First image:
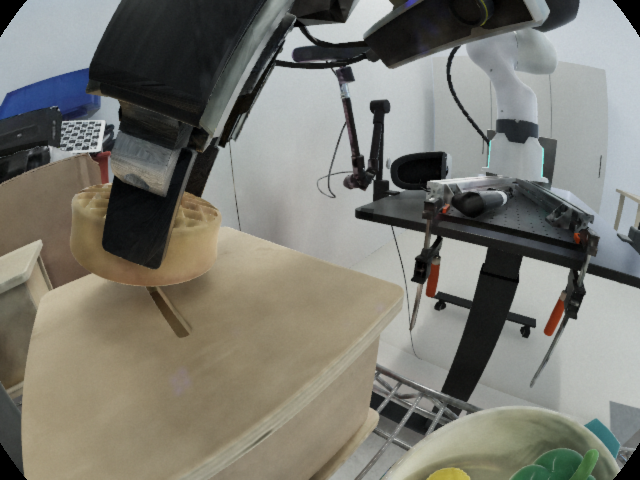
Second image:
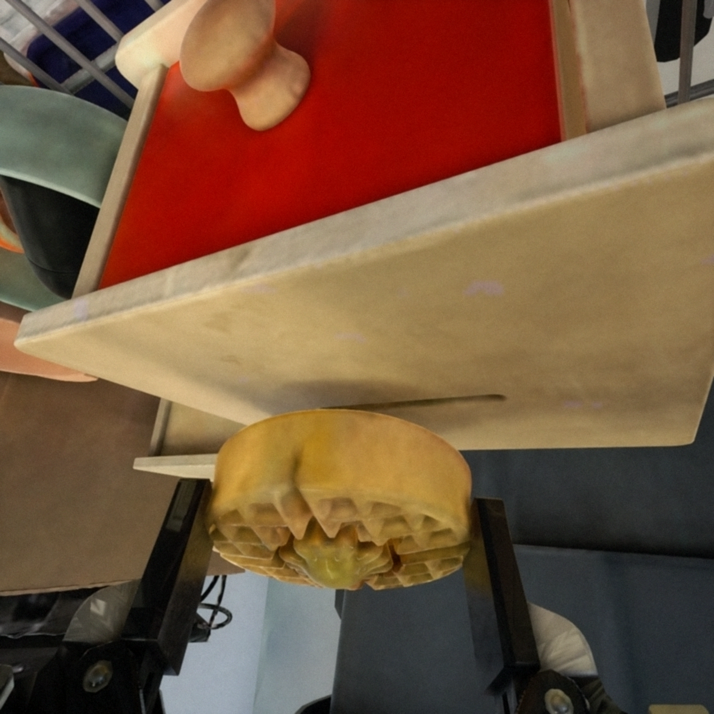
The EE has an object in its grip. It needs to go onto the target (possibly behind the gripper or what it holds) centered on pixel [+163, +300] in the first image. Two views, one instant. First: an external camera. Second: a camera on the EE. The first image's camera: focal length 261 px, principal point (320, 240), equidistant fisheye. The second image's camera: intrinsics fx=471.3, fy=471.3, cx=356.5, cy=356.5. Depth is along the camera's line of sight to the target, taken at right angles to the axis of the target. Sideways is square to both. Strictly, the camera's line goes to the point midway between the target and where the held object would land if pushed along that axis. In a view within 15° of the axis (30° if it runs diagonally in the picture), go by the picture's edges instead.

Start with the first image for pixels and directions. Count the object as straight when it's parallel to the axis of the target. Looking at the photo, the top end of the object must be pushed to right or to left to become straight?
left
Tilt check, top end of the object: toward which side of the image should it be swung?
Left
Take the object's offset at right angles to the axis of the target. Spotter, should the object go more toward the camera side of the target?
Yes
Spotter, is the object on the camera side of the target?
No
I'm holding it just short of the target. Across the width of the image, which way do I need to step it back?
To the right.
